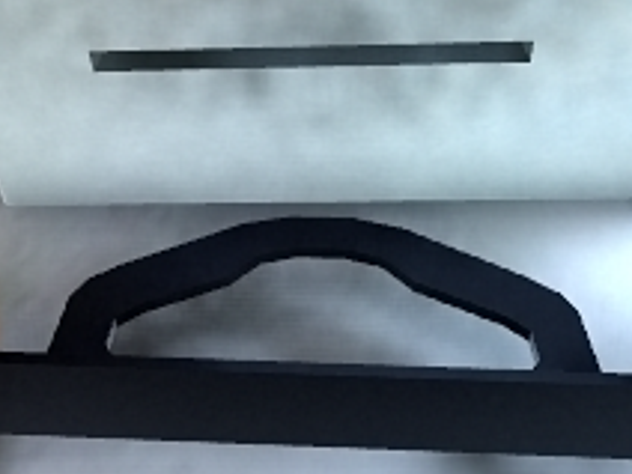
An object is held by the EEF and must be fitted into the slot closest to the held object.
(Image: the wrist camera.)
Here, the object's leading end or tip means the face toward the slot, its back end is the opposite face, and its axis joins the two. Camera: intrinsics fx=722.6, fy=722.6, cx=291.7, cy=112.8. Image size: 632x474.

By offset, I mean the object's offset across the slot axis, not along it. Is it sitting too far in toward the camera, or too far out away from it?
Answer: Too far out away from it

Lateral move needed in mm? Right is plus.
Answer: -1.9 mm

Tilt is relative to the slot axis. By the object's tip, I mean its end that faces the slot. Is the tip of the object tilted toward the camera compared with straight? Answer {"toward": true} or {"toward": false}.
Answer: {"toward": false}

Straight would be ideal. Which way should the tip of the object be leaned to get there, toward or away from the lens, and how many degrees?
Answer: Toward the lens, 5°

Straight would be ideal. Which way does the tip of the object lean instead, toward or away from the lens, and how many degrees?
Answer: Away from the lens, 5°

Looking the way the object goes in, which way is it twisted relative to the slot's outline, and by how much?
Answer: Clockwise, 2°

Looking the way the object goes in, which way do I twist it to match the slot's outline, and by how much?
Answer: Counterclockwise, 2°
